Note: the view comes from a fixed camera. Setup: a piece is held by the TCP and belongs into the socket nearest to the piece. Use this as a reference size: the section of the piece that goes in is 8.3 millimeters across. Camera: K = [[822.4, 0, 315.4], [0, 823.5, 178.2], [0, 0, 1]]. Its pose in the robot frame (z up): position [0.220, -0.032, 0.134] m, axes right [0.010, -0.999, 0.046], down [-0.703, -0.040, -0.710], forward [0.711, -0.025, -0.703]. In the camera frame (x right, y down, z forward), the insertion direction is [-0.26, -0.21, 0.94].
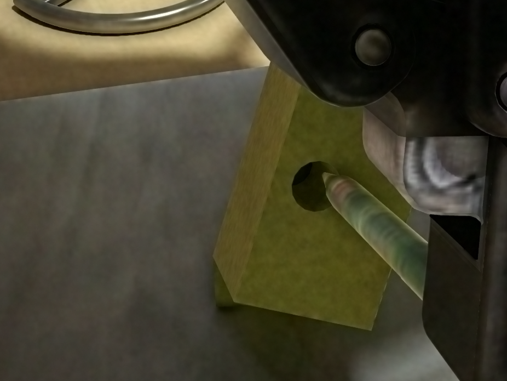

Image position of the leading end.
(324, 174)
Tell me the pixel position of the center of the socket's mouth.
(316, 186)
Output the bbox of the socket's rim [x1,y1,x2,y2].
[291, 160, 341, 211]
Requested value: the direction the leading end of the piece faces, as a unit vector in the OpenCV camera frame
[-0.26, -0.26, 0.93]
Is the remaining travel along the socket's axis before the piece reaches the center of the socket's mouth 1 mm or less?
Yes
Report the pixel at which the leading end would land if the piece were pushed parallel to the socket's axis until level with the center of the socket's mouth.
(324, 174)
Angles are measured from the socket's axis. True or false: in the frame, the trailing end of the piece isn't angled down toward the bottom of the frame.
False
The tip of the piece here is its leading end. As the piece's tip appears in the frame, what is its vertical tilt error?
Tip tilted up
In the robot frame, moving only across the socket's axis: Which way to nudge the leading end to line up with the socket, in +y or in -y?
+y
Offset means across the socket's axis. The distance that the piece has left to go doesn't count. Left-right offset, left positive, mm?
-2 mm
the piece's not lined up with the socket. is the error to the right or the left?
to the right
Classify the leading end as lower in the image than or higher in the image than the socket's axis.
Higher
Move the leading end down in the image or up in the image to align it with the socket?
Down
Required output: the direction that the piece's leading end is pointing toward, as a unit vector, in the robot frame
[0.84, 0.25, -0.48]
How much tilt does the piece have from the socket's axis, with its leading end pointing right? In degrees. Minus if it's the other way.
0
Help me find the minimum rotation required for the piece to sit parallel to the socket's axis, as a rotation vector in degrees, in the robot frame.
[-1, 3, 0]
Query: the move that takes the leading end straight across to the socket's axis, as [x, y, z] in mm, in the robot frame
[-2.1, 1.9, -2.4]
